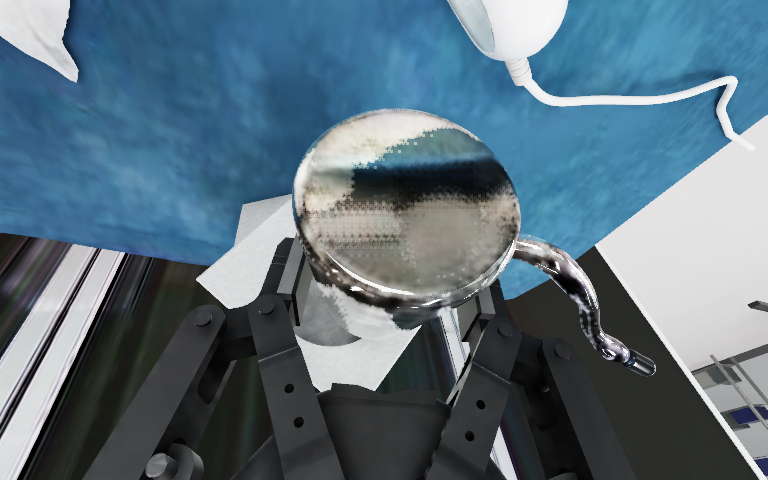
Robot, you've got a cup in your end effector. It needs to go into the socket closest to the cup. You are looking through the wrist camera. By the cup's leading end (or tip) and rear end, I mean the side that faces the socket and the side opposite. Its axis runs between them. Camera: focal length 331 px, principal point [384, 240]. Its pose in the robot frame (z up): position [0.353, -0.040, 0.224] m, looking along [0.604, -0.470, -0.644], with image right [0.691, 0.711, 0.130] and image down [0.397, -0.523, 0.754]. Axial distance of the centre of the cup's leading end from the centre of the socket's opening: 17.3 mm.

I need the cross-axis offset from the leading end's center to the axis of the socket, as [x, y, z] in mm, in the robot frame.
[-18.1, -12.9, -6.2]
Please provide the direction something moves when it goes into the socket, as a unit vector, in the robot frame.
[0.62, -0.74, -0.26]
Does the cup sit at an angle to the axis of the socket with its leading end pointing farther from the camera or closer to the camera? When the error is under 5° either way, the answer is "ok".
ok
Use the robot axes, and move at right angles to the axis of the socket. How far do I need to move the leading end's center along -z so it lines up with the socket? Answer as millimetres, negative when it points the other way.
6.2
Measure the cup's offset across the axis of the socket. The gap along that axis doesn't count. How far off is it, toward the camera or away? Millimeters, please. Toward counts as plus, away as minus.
+1.3 mm
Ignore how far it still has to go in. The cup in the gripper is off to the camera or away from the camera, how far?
To the camera, 1.3 mm.
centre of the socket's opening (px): [334, 285]
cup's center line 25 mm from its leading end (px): [383, 267]
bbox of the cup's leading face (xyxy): [322, 236, 429, 340]
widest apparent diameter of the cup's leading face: 108 px
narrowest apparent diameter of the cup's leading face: 103 px
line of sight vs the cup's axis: 20°
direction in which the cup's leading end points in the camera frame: [-0.13, 0.44, 0.89]
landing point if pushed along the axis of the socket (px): [373, 294]
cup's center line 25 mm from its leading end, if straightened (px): [383, 267]
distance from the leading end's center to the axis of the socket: 23.1 mm
